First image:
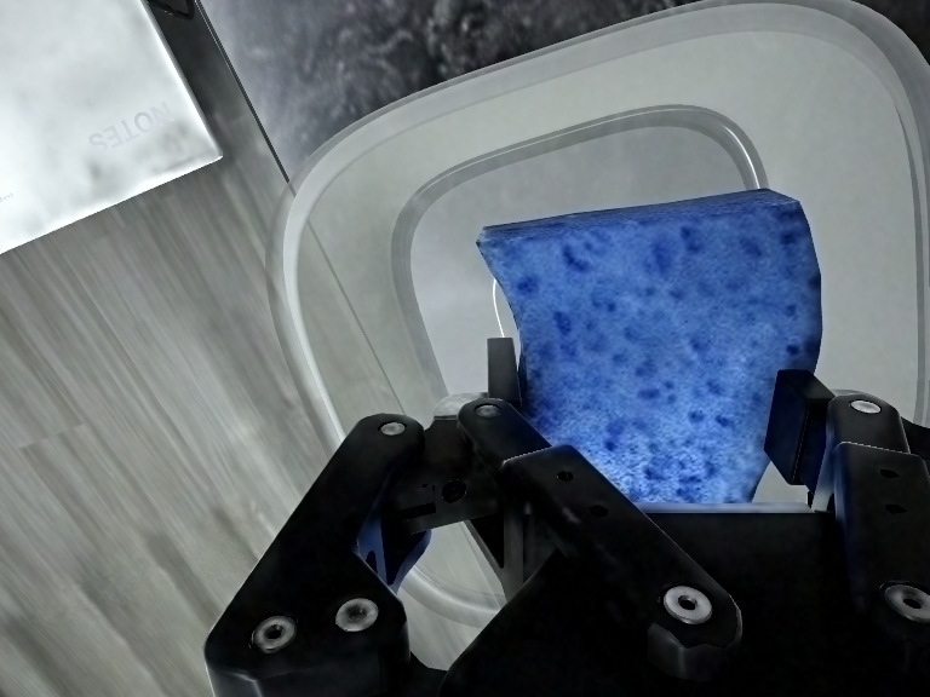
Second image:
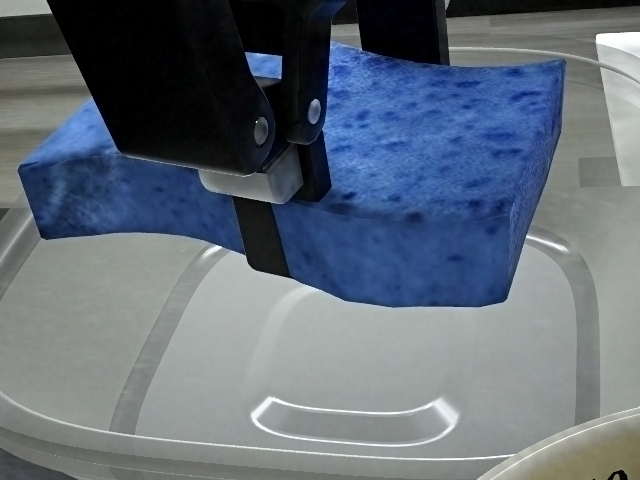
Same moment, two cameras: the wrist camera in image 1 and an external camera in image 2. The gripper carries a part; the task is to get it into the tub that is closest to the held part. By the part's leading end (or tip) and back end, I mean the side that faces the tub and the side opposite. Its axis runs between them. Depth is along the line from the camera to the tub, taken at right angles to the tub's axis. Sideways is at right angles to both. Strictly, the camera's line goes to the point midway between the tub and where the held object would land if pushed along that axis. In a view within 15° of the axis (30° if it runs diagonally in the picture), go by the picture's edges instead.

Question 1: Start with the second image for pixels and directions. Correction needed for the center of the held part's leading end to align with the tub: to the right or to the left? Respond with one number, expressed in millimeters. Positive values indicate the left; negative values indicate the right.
-7.9
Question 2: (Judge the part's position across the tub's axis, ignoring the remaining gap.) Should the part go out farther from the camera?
No
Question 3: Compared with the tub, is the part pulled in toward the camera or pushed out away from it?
Pushed out
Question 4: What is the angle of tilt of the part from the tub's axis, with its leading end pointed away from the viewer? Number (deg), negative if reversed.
-1
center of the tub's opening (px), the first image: (614, 380)
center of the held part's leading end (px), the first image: (625, 410)
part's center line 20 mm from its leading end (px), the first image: (639, 450)
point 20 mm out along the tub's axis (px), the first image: (627, 415)
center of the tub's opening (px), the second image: (342, 200)
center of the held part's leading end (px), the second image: (308, 188)
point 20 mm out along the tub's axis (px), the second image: (333, 132)
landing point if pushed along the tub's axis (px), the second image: (310, 201)
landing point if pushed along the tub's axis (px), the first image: (622, 403)
